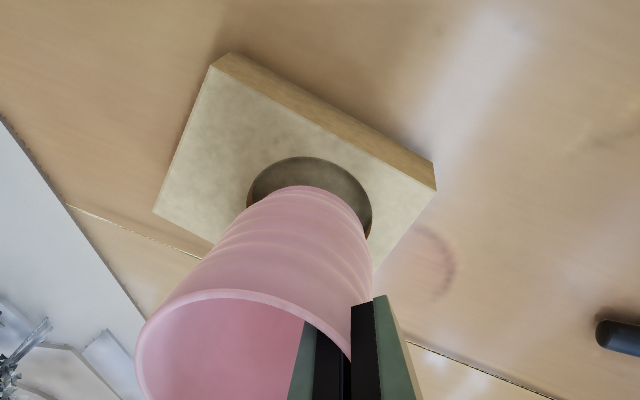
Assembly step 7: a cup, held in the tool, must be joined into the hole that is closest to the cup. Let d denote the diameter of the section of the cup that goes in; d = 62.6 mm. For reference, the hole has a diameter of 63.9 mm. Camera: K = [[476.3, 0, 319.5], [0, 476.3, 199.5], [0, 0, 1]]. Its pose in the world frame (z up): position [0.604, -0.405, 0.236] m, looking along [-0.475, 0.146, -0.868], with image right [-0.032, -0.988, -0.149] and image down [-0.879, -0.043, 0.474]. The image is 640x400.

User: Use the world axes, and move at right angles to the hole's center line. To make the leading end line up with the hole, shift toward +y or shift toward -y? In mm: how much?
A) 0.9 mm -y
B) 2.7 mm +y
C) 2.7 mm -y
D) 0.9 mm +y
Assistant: A

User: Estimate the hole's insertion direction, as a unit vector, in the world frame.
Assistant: [0.00, 0.00, -1.00]

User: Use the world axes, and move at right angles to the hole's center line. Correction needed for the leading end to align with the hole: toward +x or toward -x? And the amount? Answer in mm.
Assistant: 11.7 mm +x

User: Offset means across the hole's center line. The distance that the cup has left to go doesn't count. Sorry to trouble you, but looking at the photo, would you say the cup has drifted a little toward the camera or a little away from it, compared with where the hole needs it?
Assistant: away

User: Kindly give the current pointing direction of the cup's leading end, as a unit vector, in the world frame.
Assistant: [-0.05, -0.02, -1.00]

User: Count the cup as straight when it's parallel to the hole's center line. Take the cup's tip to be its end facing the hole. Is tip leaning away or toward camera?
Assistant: away

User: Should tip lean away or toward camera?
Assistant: toward

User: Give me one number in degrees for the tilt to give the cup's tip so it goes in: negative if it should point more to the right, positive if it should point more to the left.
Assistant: +1.8°

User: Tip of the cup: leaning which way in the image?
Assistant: Right

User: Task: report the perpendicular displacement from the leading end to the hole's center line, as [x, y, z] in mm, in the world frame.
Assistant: [11.7, -0.9, 0.0]

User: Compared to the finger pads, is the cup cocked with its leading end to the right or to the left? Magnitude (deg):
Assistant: 6.5° right
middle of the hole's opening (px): [308, 215]
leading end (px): [306, 237]
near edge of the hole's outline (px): [326, 160]
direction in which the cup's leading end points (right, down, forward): [0.17, -0.43, 0.89]
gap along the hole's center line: 2.7 mm
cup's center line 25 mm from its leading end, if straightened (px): [297, 267]
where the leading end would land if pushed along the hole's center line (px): [307, 235]
